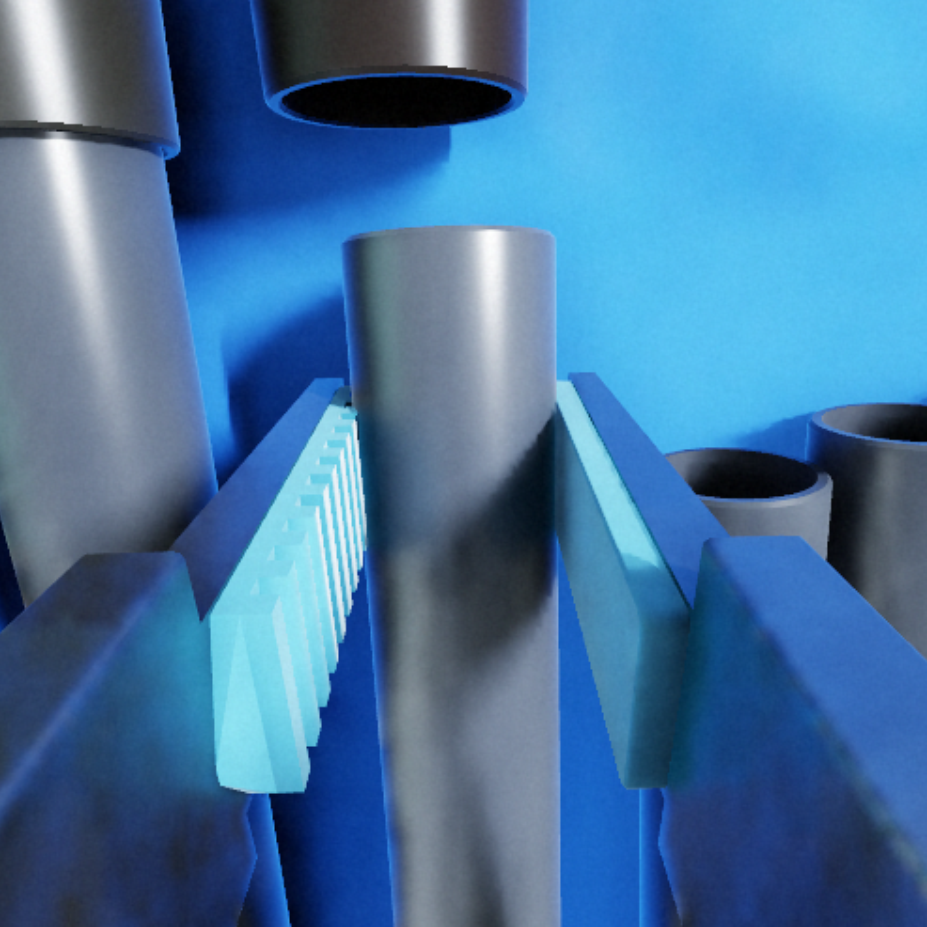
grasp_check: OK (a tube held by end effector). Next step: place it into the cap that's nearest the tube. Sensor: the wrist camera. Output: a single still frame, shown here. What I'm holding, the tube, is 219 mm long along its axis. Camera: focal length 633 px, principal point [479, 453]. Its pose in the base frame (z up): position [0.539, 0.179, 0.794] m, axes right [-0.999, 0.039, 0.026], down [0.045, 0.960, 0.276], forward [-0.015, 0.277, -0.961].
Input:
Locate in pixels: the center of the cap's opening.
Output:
[399, 104]
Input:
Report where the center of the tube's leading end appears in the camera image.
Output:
[448, 238]
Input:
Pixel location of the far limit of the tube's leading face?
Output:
[445, 248]
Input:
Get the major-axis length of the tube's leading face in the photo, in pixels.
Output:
215 px
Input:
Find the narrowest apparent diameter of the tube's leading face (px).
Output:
24 px
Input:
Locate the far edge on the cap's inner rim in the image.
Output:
[403, 127]
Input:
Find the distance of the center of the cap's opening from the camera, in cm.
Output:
8.2 cm
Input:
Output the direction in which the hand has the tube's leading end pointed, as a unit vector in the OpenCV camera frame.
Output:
[-0.03, -0.97, -0.22]
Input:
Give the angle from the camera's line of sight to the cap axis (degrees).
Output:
78°
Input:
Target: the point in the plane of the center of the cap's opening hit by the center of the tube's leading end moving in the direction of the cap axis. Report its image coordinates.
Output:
[441, 98]
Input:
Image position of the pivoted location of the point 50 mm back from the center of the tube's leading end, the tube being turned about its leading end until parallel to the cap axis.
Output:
[466, 615]
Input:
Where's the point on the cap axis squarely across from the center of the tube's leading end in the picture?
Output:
[408, 240]
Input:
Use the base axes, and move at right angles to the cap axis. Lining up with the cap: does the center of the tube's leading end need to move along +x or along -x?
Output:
+x
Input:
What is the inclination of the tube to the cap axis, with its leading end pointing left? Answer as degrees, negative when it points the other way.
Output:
-1
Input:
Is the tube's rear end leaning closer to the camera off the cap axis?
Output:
yes
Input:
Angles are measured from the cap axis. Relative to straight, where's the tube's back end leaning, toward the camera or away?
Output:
It's leaning toward the camera.
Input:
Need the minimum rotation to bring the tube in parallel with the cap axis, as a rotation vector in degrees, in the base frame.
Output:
[-4, 0, 0]
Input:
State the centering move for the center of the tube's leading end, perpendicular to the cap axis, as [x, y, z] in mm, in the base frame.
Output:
[4.8, 0.0, -1.9]
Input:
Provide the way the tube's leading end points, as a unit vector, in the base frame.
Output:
[-0.01, -1.00, -0.06]
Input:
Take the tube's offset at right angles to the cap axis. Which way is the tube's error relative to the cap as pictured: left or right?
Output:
Right
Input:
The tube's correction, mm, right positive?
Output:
-4.7 mm
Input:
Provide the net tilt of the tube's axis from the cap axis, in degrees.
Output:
4°
